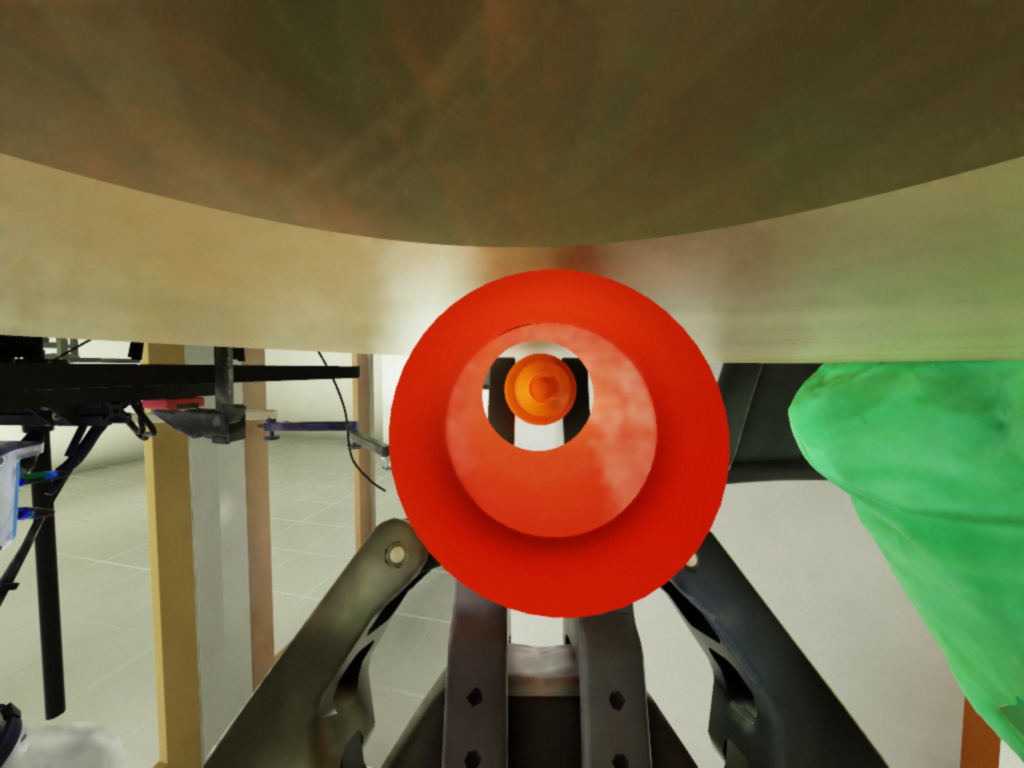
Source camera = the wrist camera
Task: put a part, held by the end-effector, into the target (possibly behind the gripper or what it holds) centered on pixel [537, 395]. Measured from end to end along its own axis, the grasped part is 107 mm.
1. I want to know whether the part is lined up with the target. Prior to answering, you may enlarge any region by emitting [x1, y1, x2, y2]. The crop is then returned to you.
[440, 290, 700, 550]
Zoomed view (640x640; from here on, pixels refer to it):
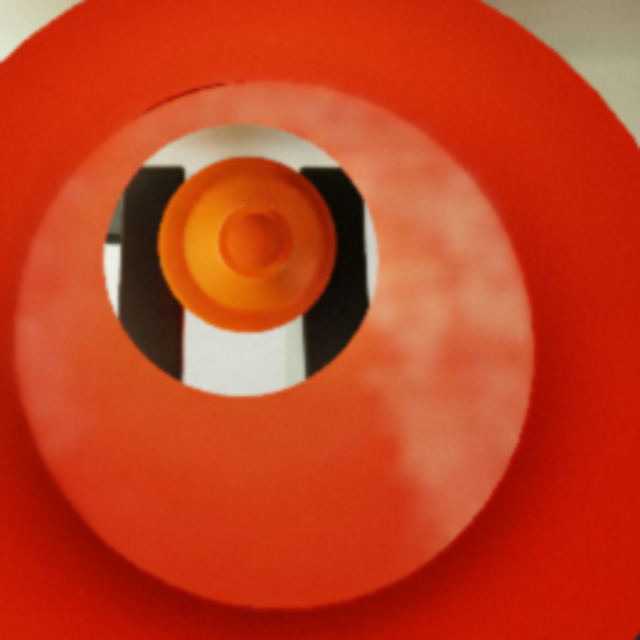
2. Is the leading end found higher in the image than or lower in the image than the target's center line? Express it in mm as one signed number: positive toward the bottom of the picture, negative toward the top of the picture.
0.3
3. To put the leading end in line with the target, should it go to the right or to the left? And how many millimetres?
left, 2.1 mm
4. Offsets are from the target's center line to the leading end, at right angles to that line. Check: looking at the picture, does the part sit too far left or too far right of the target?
Too far right
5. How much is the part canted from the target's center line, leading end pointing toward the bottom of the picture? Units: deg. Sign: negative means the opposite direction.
-4
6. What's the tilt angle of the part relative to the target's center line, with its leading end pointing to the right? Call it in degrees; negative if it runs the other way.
1
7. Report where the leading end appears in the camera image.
(259, 240)
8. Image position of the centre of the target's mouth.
(239, 260)
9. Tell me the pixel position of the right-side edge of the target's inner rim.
(377, 260)
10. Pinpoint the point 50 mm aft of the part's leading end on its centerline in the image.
(235, 248)
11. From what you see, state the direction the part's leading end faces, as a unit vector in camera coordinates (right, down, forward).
[-0.03, -0.03, -1.00]
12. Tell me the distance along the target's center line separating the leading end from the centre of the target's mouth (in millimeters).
25.0 mm
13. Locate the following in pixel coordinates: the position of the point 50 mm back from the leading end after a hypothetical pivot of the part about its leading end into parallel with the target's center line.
(240, 221)
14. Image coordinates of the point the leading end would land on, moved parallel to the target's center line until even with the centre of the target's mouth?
(286, 268)
